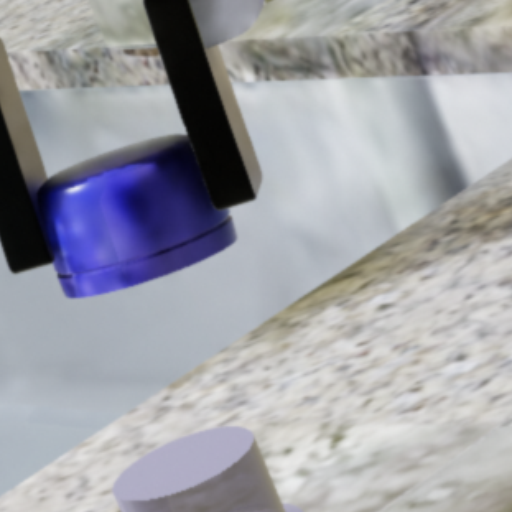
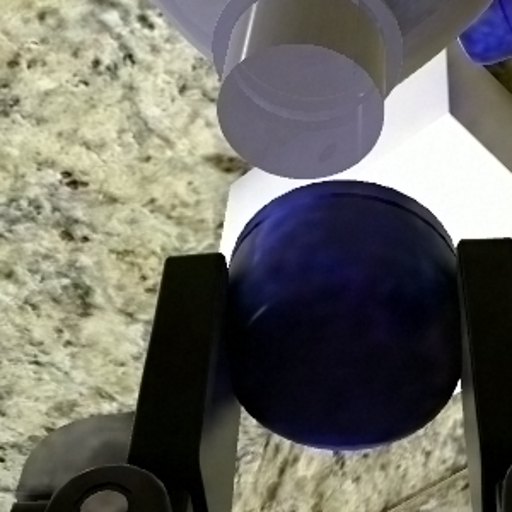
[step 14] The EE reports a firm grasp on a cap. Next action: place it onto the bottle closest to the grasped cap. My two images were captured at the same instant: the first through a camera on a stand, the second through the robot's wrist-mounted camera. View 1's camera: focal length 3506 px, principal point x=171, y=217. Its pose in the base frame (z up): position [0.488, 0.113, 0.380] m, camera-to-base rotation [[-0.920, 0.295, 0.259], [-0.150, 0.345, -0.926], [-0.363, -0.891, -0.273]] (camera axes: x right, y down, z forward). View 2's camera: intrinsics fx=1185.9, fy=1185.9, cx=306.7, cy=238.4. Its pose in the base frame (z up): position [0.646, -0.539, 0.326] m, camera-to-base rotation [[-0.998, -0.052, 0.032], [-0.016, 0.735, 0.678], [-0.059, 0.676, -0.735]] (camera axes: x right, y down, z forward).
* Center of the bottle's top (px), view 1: x=182, y=462
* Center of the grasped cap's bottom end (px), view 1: x=151, y=266
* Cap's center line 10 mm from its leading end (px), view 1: x=132, y=210
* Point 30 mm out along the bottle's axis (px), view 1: x=118, y=307
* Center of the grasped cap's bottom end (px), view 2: x=344, y=277
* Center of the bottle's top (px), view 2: x=300, y=115
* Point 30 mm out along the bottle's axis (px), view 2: x=286, y=247
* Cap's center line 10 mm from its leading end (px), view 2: x=343, y=324
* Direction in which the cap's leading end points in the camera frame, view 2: [0.04, -0.56, 0.83]
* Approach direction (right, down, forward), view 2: [0.06, -0.68, 0.73]
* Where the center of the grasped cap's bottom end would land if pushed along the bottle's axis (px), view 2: x=352, y=118
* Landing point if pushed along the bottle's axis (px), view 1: x=226, y=449
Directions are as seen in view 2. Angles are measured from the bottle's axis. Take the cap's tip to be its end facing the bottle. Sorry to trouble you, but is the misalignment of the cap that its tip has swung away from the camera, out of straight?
Yes
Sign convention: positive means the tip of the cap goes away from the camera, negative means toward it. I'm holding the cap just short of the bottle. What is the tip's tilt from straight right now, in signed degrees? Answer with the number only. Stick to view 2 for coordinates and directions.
9
